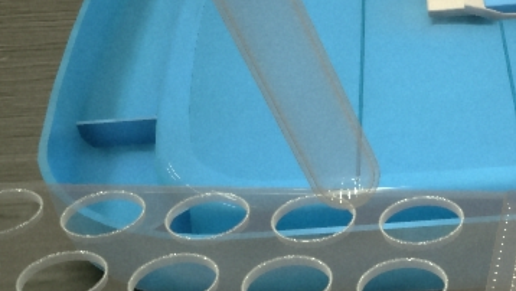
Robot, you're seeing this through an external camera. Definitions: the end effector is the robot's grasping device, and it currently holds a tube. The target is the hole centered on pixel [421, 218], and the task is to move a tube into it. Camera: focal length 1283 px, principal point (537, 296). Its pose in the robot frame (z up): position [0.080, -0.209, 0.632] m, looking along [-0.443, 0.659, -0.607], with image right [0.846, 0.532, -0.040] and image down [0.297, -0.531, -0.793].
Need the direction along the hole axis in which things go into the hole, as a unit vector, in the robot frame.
[0.00, 0.00, -1.00]
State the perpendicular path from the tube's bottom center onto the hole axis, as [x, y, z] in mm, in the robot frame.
[6.6, 7.9, 0.0]
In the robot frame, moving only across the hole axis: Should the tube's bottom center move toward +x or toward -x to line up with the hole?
+x
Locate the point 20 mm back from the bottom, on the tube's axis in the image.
(308, 102)
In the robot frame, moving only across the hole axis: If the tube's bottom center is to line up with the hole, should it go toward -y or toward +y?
+y
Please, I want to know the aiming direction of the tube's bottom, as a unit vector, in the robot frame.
[0.21, 0.17, -0.96]
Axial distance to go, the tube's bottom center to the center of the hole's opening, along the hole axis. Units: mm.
5.9 mm
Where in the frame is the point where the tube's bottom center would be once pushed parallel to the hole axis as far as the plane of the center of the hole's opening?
(362, 231)
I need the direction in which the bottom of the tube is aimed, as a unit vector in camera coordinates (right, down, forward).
[0.31, 0.74, 0.60]
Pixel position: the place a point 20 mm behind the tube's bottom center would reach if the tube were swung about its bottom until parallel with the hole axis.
(342, 95)
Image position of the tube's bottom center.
(358, 201)
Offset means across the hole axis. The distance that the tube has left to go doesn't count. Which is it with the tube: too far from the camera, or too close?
Too close to the camera, 1.5 mm.
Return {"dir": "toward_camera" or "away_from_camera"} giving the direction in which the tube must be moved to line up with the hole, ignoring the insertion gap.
{"dir": "away_from_camera"}
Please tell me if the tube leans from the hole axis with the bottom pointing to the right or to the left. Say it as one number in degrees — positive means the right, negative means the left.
15.6
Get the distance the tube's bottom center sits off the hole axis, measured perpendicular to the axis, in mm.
10.3
